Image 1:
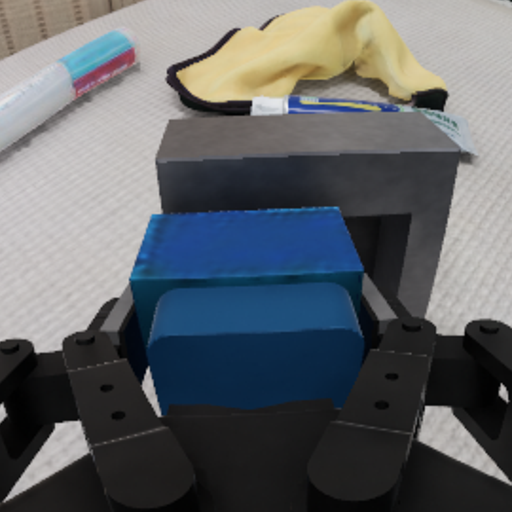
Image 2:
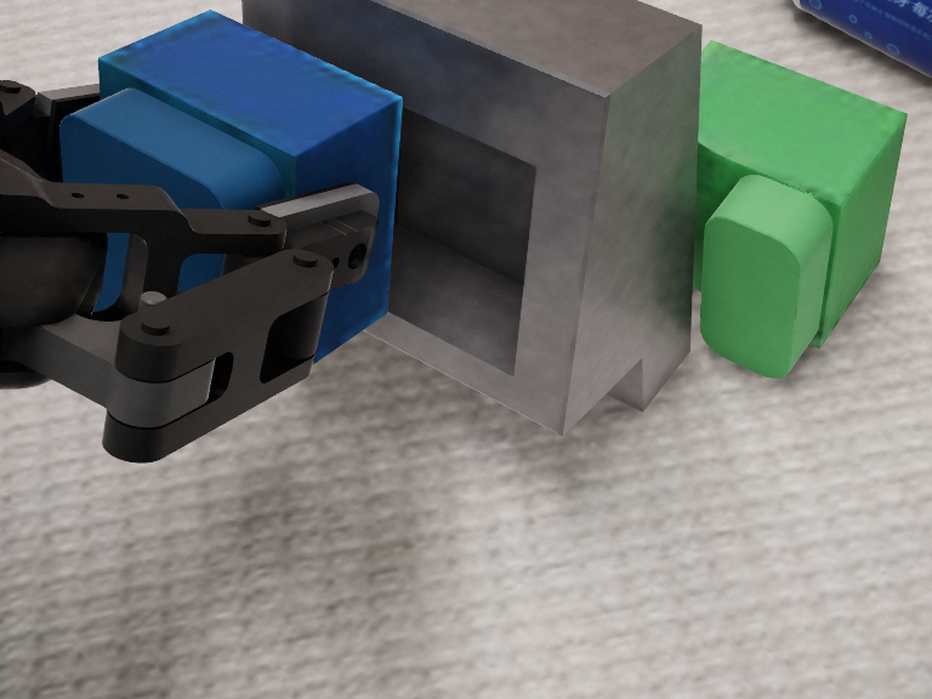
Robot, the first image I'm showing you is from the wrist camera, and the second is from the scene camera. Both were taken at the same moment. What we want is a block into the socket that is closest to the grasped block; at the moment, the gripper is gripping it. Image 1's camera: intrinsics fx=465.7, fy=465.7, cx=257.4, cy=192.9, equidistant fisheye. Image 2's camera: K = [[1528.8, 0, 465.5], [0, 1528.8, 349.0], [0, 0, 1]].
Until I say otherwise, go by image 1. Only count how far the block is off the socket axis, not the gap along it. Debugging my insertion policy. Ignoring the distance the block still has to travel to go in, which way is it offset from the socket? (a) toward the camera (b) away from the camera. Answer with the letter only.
a
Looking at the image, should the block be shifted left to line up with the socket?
No
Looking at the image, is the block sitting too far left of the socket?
Yes
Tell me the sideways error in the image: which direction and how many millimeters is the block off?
Left, 28.6 mm
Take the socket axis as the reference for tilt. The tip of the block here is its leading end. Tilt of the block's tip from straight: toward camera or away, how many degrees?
Away, 3°
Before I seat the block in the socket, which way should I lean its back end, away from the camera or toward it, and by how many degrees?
Away from the camera, by 3 degrees.
